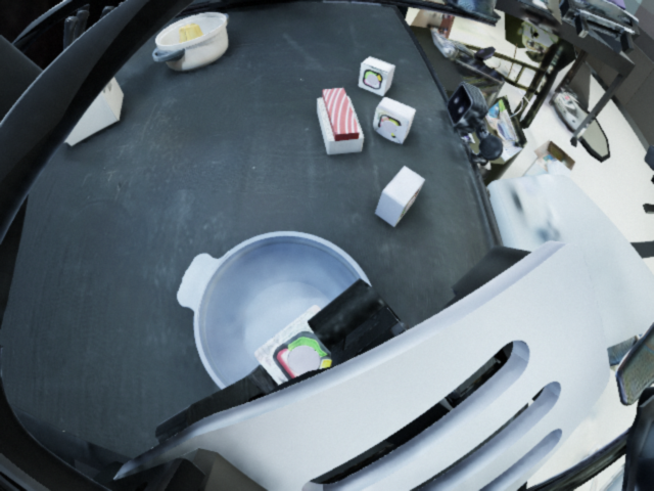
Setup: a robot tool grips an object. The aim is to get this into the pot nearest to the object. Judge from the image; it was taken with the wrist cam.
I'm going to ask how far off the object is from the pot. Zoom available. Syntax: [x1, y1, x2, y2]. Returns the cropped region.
[80, 91, 480, 491]
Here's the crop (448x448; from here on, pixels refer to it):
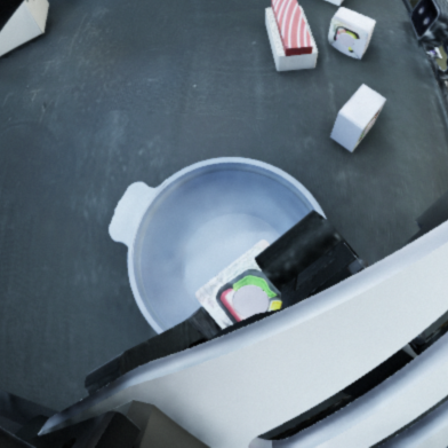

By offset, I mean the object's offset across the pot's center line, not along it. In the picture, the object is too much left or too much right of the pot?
Too much right

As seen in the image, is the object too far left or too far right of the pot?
Too far right

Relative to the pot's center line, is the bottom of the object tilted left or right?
right

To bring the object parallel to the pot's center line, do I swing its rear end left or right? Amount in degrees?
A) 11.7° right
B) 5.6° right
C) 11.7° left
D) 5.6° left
B

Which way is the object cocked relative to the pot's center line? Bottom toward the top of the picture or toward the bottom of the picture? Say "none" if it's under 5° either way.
up

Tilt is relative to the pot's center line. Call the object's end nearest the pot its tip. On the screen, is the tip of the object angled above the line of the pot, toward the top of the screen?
Yes

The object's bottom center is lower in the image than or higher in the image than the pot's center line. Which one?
lower

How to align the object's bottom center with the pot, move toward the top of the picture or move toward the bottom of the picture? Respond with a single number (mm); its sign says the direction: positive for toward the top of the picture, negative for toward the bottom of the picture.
19.2

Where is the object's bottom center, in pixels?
(257, 289)

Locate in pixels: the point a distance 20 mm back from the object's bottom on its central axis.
(252, 300)

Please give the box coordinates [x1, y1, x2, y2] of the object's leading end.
[206, 237, 310, 336]

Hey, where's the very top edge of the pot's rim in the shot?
(232, 161)

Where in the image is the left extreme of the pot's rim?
(132, 249)

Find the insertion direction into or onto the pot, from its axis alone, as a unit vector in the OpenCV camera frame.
[-0.03, 0.40, 0.91]

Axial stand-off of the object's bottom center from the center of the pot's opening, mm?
Hard to tell when looking along the axis: probably 0 to 18 mm. A look from the side would settle it.

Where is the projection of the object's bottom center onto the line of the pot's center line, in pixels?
(225, 251)

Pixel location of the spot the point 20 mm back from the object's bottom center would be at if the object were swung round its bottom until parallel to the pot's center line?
(256, 286)

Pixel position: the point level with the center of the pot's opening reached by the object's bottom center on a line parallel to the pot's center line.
(258, 290)
